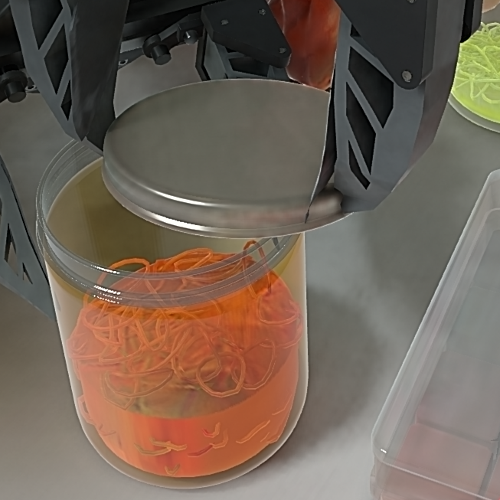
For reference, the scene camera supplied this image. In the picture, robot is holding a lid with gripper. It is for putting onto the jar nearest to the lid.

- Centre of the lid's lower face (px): [244, 163]
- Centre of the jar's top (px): [169, 181]
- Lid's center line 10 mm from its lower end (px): [244, 133]
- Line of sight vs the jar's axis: 50 degrees
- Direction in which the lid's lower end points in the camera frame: [-0.03, 0.91, 0.41]
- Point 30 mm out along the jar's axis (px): [160, 103]
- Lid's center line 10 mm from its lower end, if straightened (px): [242, 137]
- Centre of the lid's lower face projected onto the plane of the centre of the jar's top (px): [246, 194]

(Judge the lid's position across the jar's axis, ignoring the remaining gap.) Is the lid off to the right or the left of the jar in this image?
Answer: The right

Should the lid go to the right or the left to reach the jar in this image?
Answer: The left

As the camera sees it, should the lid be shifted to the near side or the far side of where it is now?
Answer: the far side

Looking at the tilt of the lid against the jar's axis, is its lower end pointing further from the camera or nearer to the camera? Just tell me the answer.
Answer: Nearer

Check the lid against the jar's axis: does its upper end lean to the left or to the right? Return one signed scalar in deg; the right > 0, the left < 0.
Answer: 4
